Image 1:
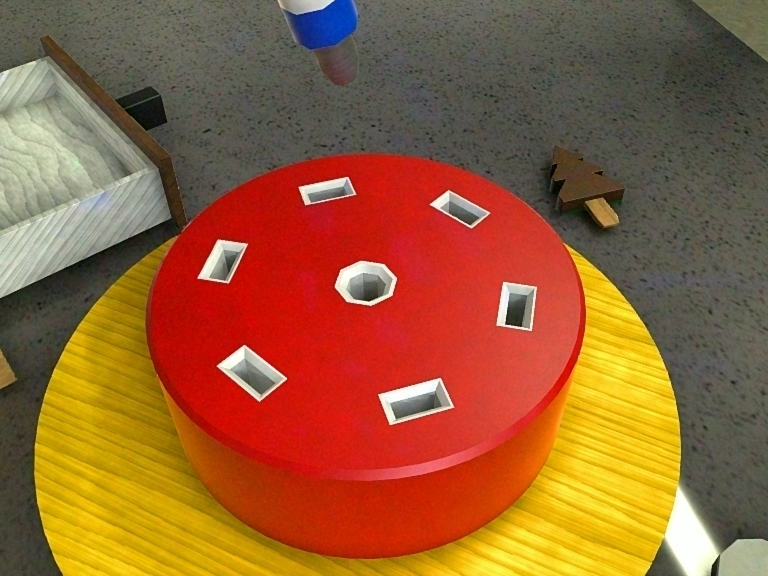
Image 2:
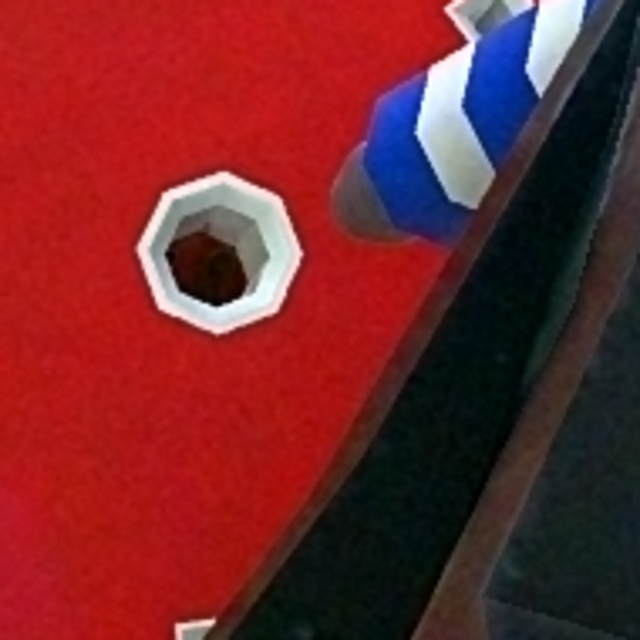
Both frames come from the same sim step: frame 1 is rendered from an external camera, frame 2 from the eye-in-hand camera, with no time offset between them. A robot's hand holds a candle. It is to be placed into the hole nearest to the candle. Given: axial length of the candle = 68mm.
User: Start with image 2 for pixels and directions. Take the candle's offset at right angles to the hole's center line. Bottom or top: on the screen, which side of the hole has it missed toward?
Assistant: bottom

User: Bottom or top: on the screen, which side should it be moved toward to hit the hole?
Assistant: top

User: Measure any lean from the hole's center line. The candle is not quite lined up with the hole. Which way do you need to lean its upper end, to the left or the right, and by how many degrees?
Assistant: To the left, 16°

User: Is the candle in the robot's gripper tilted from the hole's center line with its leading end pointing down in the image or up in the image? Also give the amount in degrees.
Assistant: down, 3°

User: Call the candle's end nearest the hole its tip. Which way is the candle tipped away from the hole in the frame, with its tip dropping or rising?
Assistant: dropping
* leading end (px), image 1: (345, 76)
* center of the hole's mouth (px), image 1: (365, 282)
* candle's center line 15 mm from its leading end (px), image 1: (320, 11)
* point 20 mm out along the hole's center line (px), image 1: (363, 219)
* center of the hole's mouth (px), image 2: (220, 252)
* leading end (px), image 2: (362, 205)
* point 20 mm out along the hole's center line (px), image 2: (263, 198)
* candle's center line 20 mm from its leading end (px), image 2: (504, 127)
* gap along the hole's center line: 50.9 mm
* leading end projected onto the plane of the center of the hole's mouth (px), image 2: (235, 342)
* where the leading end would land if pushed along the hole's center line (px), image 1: (354, 259)

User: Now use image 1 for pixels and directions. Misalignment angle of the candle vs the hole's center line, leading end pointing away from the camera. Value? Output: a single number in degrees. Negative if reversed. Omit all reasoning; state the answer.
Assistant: 5

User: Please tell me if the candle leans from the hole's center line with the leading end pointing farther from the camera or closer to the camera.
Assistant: farther
